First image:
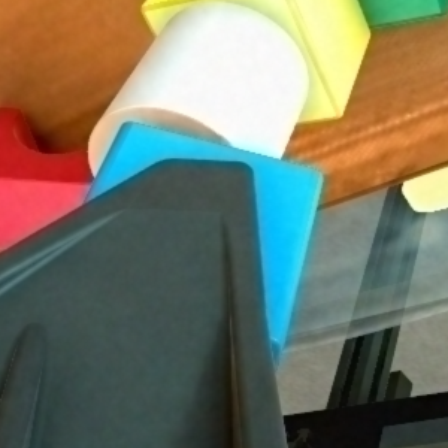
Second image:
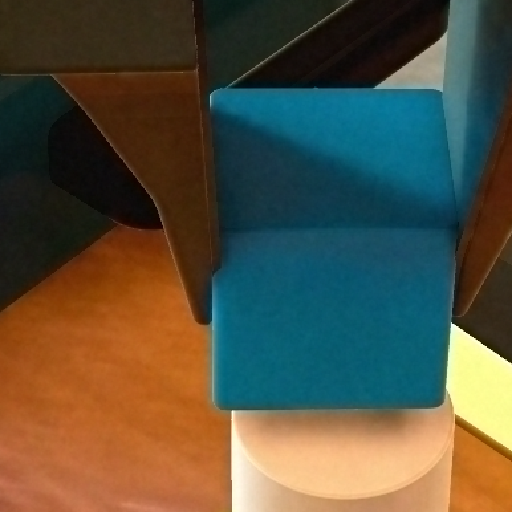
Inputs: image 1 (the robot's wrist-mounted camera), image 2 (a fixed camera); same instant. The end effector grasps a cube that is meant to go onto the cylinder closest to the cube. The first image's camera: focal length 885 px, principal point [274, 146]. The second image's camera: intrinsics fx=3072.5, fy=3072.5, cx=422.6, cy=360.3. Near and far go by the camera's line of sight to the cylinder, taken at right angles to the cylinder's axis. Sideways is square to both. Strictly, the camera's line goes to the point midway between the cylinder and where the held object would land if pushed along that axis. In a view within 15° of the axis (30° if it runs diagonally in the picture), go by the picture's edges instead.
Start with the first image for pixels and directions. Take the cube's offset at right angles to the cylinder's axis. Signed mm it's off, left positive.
-7.8 mm

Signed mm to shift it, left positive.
7.8 mm

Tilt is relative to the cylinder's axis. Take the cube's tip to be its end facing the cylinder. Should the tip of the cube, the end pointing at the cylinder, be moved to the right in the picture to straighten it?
Yes

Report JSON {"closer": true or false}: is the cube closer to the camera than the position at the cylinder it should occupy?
{"closer": true}
